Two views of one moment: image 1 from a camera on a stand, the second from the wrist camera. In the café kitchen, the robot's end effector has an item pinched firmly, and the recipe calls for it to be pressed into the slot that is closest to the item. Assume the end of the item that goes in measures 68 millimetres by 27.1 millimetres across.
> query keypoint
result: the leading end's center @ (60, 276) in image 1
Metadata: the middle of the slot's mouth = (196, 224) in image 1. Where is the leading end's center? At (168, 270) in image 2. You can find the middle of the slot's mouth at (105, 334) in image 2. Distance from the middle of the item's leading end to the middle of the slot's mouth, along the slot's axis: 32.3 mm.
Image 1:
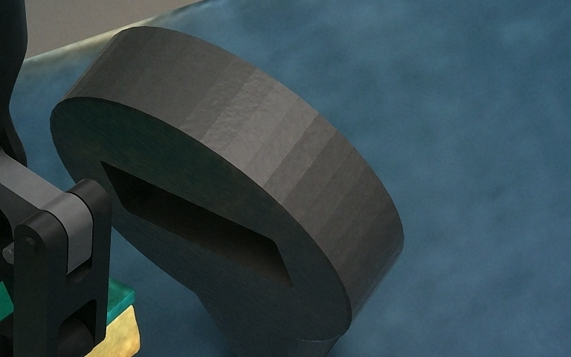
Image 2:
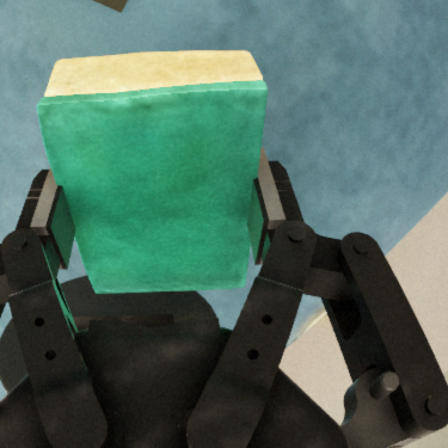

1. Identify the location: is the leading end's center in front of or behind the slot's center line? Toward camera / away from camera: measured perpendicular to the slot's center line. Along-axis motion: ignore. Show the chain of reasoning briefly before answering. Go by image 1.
Image 1: leading end at (60, 276), slot at (196, 224)
Image 2: leading end at (168, 270), slot at (105, 334)
Let g be the gap along the axis, d the offset away from image 1's camera, and s the offset to the right in image 1
s ≈ -23.6 mm
In image 1 it looks 39.1 mm out along the axis: 0.94 g + 0.34 d + 0.01 s = 39.1
In image 2 it looks 35.3 mm across the axis (right is positive): 0.78 d - 0.63 s = 35.3
Solving: g = 32.4 mm, d = 26.2 mm
So: Behind
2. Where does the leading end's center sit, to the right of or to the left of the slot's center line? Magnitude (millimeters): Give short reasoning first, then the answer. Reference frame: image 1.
Leading end at (60, 276), slot at (196, 224)
Gap along the axis ≈ 32.3 mm
Pushed straight in, it lands at (120, 201)
Its miss has a component of 74.6 px to the left
Scale that way ≈ 3.16 px/mm
Offset = 74.6 / 3.16 = 23.6 mm
So: 23.6 mm left
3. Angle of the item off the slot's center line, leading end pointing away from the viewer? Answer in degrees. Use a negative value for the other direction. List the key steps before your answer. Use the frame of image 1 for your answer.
Leading end at (60, 276)
10 mm back along its center line: (39, 293)
If it were straight, that would be at (41, 300)
The difference has a component of 2.4 px toward the viewer
At about 0.87 px/mm, that's 2.4 / 0.87 = 2.8 mm
Its back end leans asin(2.8 / 10) = 16° that way, so its leading end points away from the viewer
So: 16
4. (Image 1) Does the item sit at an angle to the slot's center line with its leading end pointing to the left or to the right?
Right
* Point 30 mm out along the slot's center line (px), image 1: (140, 298)
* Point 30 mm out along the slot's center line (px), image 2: (93, 288)
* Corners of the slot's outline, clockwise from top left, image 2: (46, 316), (174, 313), (174, 352), (33, 353)
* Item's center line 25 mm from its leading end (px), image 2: (164, 236)
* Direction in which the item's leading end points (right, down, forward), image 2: [0.07, 0.76, 0.64]
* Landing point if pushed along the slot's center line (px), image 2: (173, 320)
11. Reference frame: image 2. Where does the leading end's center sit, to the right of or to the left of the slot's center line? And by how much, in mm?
35.2 mm right
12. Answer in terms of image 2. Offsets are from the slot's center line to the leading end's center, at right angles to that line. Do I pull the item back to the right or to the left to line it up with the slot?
left
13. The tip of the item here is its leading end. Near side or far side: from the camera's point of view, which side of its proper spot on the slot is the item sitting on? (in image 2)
Far side
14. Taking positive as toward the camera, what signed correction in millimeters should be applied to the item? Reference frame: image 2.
+2.5 mm
